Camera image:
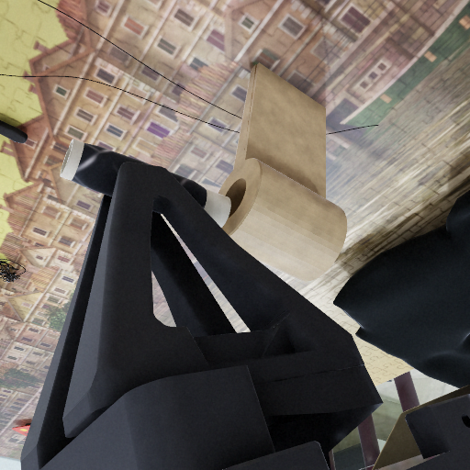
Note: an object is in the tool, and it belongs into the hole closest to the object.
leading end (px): (222, 213)
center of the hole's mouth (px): (233, 198)
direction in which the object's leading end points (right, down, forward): [0.85, 0.29, 0.44]
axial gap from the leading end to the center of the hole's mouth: 2.9 mm
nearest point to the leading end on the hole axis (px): (226, 195)
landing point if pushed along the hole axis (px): (229, 216)

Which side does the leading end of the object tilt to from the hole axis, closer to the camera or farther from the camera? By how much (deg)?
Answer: farther, 2°

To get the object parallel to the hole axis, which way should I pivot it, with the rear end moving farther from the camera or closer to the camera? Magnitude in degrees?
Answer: farther, 2°

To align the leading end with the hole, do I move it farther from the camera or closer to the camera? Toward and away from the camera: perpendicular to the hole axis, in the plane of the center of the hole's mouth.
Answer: farther

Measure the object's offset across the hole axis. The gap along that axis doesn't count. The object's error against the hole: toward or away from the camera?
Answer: Toward

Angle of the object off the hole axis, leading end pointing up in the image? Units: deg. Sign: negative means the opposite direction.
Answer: 6

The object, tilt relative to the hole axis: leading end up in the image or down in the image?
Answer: up
